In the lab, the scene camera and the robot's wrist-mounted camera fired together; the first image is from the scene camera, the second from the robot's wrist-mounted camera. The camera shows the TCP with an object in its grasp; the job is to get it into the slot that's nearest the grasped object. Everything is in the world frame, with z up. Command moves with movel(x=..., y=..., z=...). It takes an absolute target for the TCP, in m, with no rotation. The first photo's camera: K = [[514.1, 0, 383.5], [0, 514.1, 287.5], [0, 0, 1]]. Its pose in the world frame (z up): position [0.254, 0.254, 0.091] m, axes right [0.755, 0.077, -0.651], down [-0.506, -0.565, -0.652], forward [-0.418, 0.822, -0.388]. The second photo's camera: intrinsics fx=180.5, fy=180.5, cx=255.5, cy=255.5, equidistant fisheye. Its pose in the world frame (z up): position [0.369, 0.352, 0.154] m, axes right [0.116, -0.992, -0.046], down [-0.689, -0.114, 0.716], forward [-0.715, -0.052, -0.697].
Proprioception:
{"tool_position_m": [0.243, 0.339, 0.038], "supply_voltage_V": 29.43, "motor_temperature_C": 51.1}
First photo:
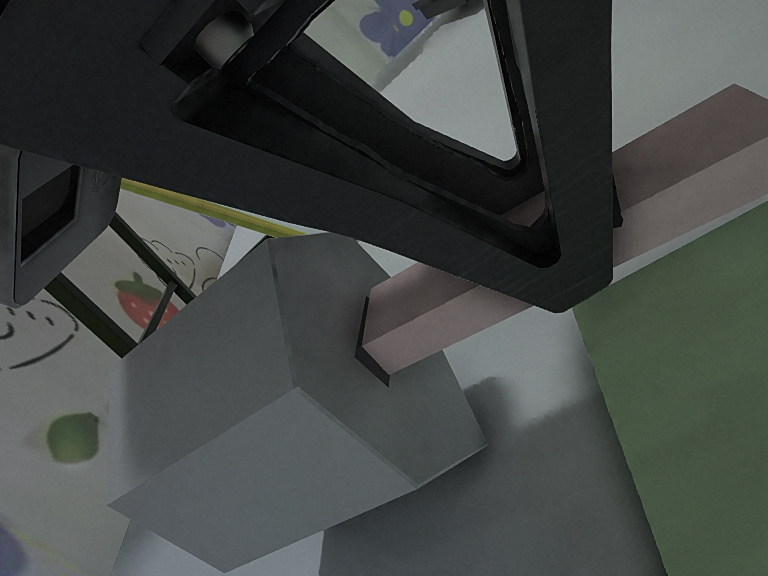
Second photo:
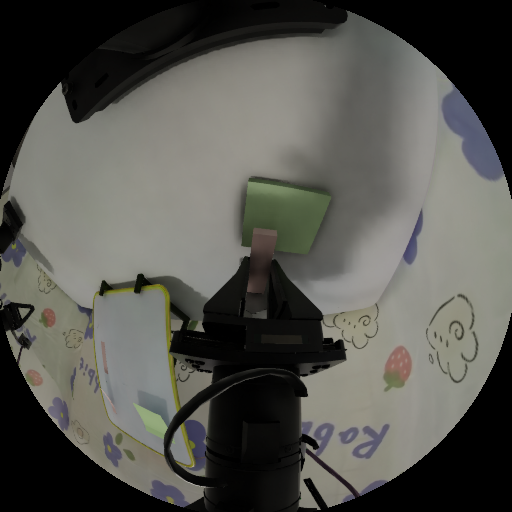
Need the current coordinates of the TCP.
[0.243, 0.339, 0.038]

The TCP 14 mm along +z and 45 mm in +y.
movel(x=0.243, y=0.384, z=0.052)
